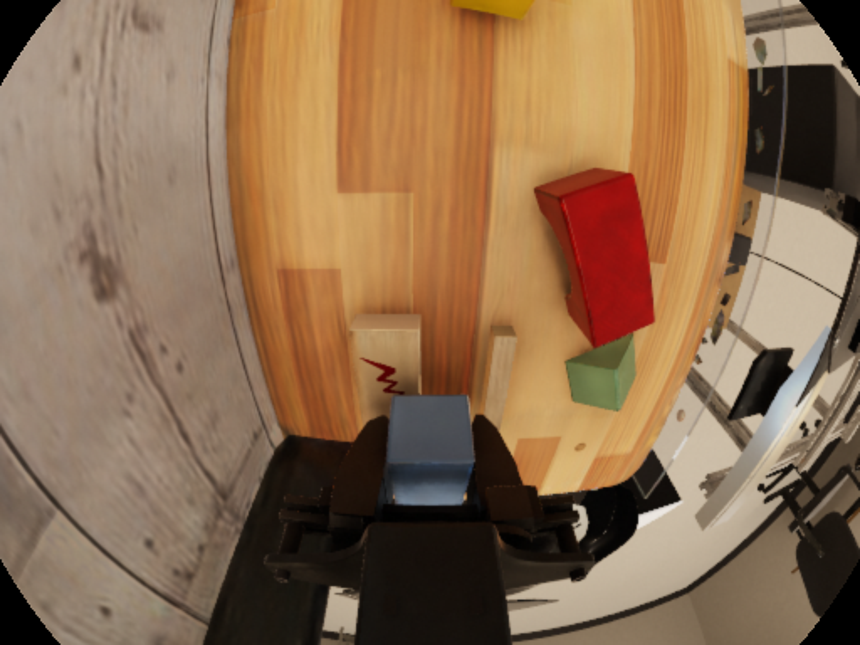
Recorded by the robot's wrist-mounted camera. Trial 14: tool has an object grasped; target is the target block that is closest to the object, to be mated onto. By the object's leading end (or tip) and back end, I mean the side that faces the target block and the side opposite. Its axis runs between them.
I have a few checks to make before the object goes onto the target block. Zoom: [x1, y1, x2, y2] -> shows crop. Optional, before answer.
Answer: [270, 260, 570, 560]
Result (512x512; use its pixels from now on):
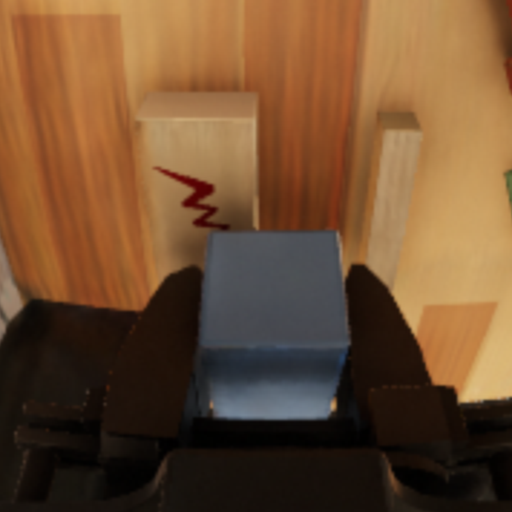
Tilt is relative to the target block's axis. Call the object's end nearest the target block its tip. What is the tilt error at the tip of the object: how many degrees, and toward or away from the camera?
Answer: 14° toward the camera
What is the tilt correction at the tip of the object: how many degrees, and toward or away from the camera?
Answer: 14° away from the camera
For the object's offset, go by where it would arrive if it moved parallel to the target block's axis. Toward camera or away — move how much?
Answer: 14.0 mm toward the camera.
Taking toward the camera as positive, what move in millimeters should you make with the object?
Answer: 14.0 mm
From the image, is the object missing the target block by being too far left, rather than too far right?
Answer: No
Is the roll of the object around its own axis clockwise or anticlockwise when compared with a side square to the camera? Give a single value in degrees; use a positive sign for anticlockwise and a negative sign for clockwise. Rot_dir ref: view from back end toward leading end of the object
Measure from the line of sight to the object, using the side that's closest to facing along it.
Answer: 0
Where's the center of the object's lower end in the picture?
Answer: [271, 294]
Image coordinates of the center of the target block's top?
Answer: [201, 221]
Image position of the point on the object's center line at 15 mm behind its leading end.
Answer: [271, 346]
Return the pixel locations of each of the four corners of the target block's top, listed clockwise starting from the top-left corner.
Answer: [133, 118], [256, 119], [258, 302], [160, 299]
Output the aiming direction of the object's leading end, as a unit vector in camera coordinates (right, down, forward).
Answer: [0.00, -0.66, 0.75]
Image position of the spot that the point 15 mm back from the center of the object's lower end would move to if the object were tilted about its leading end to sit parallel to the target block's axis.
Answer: [271, 338]
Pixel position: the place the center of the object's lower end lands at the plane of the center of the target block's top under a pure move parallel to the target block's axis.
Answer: [271, 266]
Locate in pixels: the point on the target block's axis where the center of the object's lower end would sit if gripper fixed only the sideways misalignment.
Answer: [197, 249]
